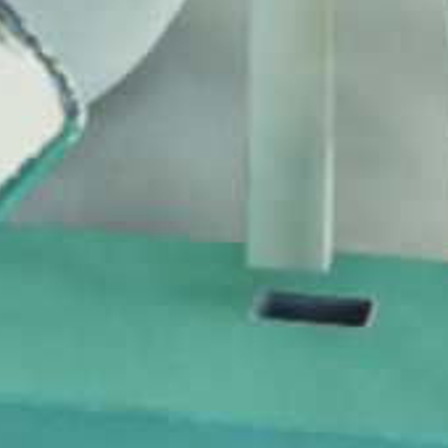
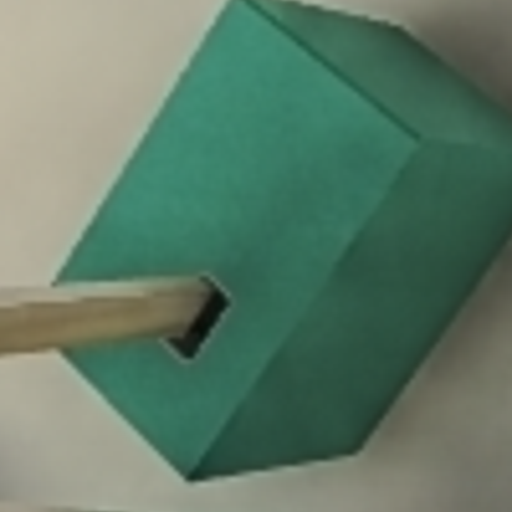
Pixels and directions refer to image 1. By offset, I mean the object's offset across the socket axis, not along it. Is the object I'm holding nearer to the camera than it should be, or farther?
It's farther than it should be.
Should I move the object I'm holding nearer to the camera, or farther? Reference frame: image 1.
I should move it nearer.
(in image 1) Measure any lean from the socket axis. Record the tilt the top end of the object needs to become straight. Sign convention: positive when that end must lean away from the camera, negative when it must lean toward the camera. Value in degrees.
-4°
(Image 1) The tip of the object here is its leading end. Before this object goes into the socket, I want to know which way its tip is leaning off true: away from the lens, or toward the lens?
Toward the lens
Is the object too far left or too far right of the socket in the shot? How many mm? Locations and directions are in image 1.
Left, 2.4 mm
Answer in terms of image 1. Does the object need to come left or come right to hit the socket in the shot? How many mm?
Right, 2.4 mm
